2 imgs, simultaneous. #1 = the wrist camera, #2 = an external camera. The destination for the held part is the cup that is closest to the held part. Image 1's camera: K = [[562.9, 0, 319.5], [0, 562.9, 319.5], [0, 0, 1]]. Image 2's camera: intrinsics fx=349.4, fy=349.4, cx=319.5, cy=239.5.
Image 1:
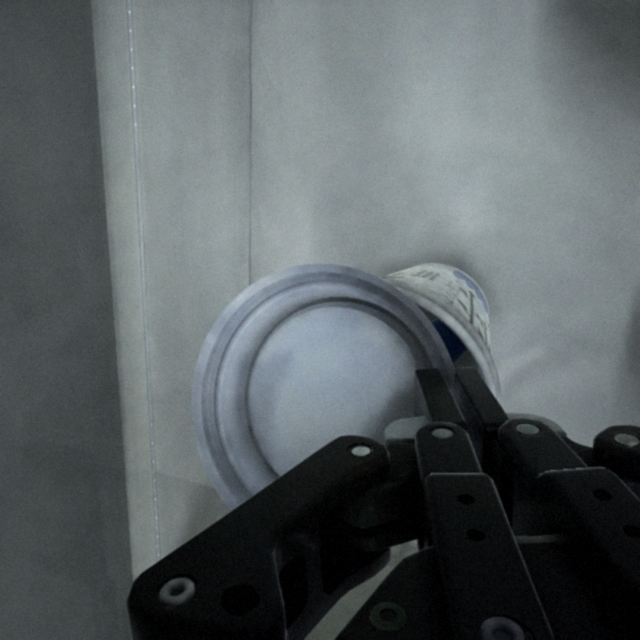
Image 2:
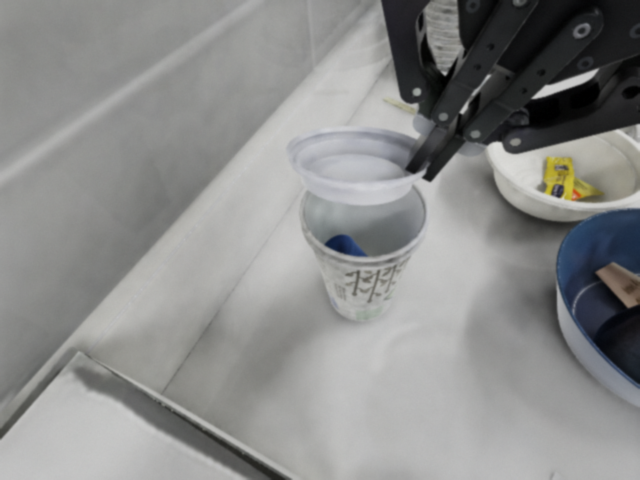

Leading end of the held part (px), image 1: (336, 402)
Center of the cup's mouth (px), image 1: (372, 400)
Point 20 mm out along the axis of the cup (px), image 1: (356, 423)
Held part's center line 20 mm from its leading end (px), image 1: (313, 408)
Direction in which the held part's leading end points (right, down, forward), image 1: [0.38, 0.03, 0.92]
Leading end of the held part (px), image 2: (355, 178)
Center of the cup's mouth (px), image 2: (363, 206)
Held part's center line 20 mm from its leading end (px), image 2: (358, 149)
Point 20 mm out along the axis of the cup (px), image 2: (364, 185)
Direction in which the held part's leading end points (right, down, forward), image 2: [-0.02, 0.81, 0.58]
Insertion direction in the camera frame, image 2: [0.07, 0.61, 0.79]
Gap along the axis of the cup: 18.9 mm
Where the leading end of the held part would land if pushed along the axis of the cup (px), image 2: (355, 198)
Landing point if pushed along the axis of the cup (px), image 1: (353, 382)

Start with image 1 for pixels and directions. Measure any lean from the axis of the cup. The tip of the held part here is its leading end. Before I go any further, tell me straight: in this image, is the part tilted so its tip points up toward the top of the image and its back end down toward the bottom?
No

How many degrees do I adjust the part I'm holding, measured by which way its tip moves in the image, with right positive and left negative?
-1.9°

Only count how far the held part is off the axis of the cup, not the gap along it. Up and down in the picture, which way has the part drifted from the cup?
Up

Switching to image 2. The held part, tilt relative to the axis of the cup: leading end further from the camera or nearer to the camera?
Nearer

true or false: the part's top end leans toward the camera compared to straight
false
